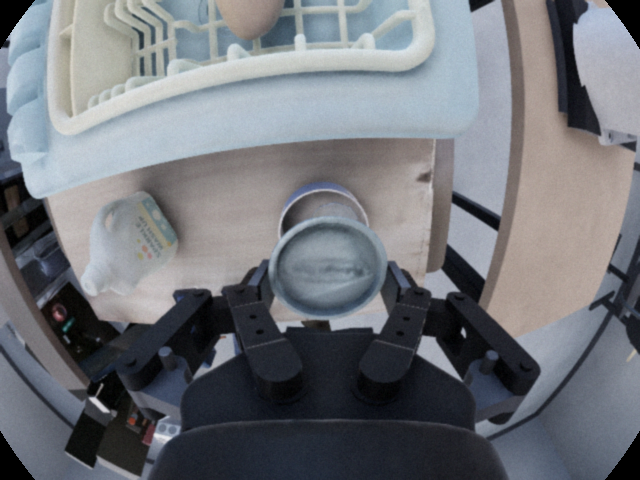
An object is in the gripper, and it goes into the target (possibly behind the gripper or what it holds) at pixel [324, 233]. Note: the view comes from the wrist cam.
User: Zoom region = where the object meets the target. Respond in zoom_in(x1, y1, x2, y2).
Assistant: zoom_in(220, 130, 390, 300)
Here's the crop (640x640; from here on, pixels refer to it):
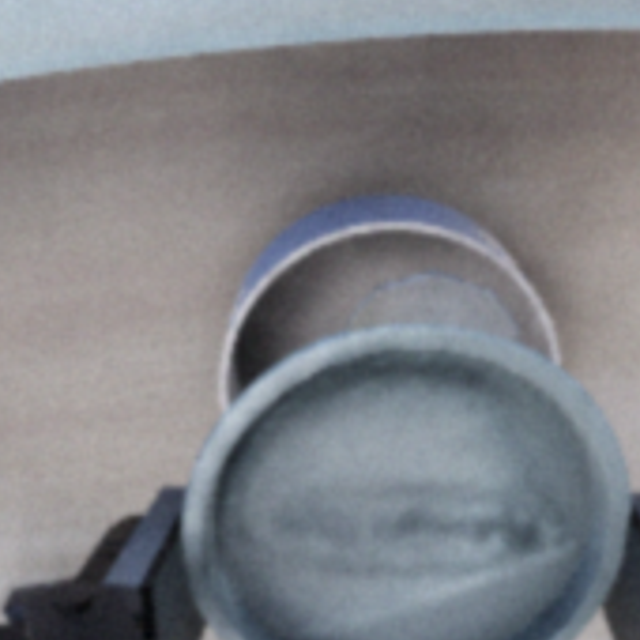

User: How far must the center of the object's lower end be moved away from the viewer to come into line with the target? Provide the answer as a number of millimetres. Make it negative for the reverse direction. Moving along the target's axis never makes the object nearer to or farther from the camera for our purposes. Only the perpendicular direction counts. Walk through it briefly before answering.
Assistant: Leading end at (405, 515), target at (392, 390)
Gap along the axis ≈ 34.3 mm
Pushed straight in, it lands at (388, 419)
Its miss has a component of 27.7 px away from the viewer
Scale that way ≈ 5.03 px/mm
Offset = 27.7 / 5.03 = 5.5 mm
So: -5.5

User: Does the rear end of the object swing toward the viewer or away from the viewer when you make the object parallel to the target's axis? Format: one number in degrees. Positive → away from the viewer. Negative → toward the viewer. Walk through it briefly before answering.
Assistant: Leading end at (405, 515)
10 mm back along its center line: (412, 550)
If it were straight, that would be at (411, 551)
The difference has a component of 0.8 px toward the viewer
At about 5.88 px/mm, that's 0.8 / 5.88 = 0.1 mm
Its rear end leans asin(0.1 / 10) = 1° that way, so its leading end points away from the viewer
So: 1

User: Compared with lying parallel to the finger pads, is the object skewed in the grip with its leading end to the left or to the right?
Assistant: left
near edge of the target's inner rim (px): (363, 230)
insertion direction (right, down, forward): [-0.06, -0.42, 0.91]
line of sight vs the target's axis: 24 degrees
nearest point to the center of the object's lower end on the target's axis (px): (410, 482)
